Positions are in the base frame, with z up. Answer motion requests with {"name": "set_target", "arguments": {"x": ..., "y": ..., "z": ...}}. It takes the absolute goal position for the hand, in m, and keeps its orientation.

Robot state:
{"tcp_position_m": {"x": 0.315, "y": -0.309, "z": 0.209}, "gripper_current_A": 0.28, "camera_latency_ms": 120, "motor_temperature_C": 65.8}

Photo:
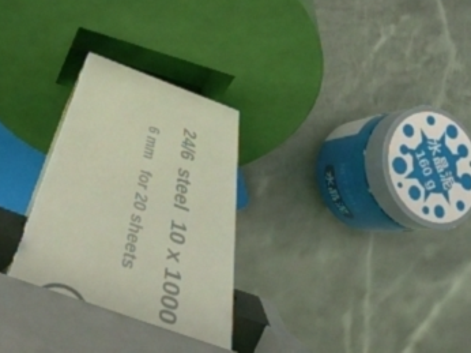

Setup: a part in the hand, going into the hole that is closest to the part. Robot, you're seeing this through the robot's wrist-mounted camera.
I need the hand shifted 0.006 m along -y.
{"name": "set_target", "arguments": {"x": 0.315, "y": -0.315, "z": 0.209}}
